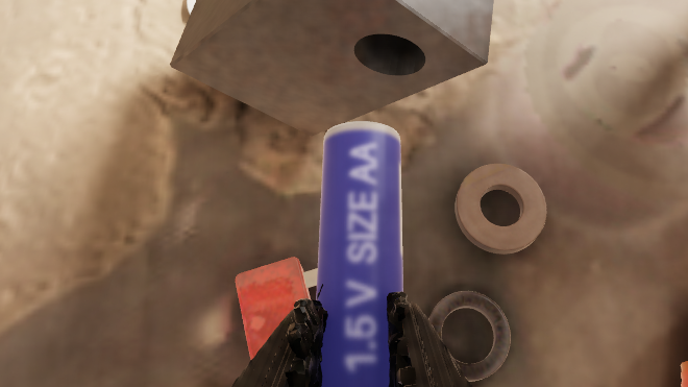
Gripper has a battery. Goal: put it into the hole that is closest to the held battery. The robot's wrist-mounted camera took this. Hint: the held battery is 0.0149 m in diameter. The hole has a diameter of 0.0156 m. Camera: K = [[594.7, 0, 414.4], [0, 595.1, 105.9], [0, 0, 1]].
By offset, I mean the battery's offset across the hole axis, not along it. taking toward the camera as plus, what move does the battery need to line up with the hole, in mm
-1.7 mm

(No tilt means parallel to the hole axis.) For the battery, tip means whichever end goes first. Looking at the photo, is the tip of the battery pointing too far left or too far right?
It's pointing too far left.
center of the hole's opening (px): [389, 55]
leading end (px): [362, 129]
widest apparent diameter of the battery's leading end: 69 px
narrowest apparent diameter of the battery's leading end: 30 px
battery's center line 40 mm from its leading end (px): [359, 347]
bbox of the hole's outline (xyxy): [354, 33, 425, 75]
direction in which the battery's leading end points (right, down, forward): [-0.03, -0.88, 0.47]
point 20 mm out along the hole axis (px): [373, 138]

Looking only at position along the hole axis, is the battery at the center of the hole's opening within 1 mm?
no
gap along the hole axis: 1.95 cm
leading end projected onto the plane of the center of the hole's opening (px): [379, 49]
